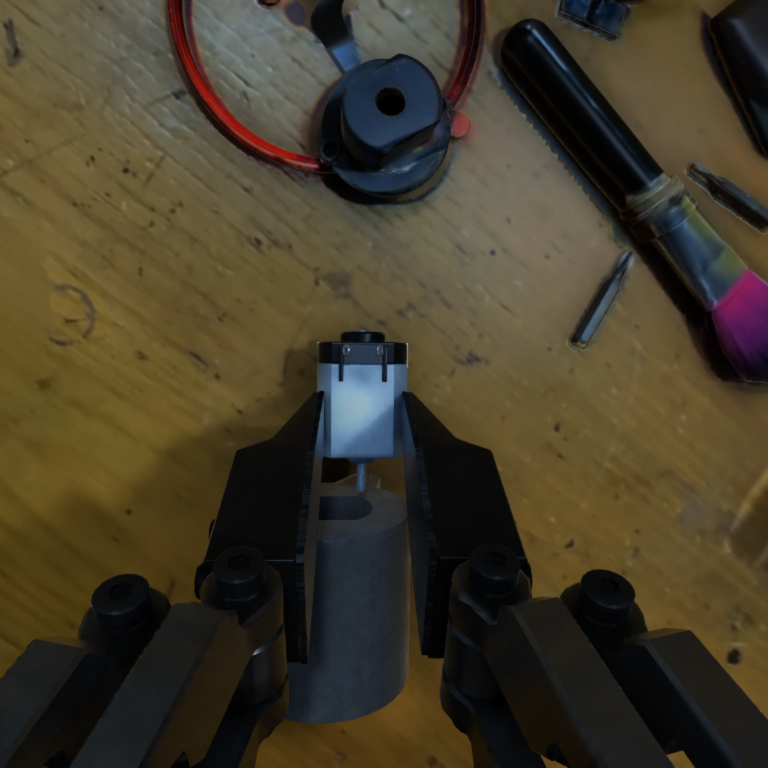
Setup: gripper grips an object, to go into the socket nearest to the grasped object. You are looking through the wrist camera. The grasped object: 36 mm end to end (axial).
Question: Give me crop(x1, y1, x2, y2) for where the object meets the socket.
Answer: crop(190, 240, 510, 560)
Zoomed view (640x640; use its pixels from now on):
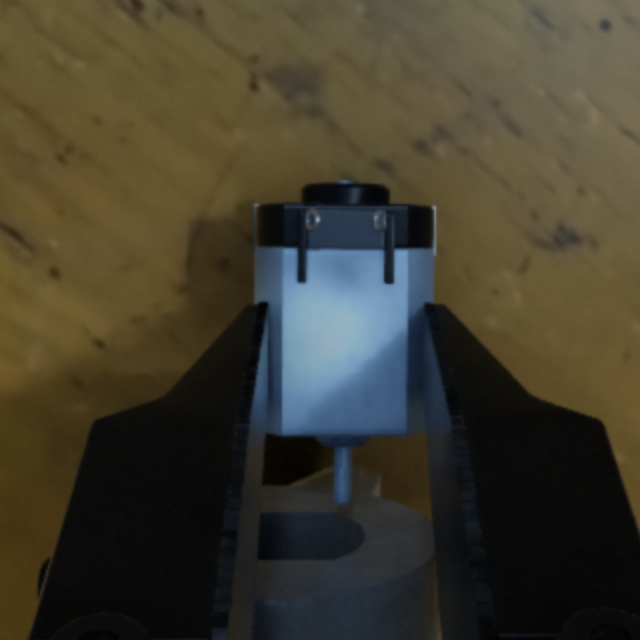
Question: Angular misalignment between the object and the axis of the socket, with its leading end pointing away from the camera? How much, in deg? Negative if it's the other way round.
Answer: -6.7
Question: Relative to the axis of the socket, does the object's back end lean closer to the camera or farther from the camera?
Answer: farther
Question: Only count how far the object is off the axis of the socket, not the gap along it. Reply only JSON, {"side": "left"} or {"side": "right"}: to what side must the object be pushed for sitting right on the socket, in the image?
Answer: {"side": "left"}
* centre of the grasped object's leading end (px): x=342, y=503
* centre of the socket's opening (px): x=271, y=535
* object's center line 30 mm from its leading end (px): x=345, y=236
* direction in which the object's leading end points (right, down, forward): [-0.01, 1.00, 0.03]
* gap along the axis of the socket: 3 mm
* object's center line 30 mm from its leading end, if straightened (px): x=344, y=238
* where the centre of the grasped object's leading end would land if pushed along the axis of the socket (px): x=342, y=528
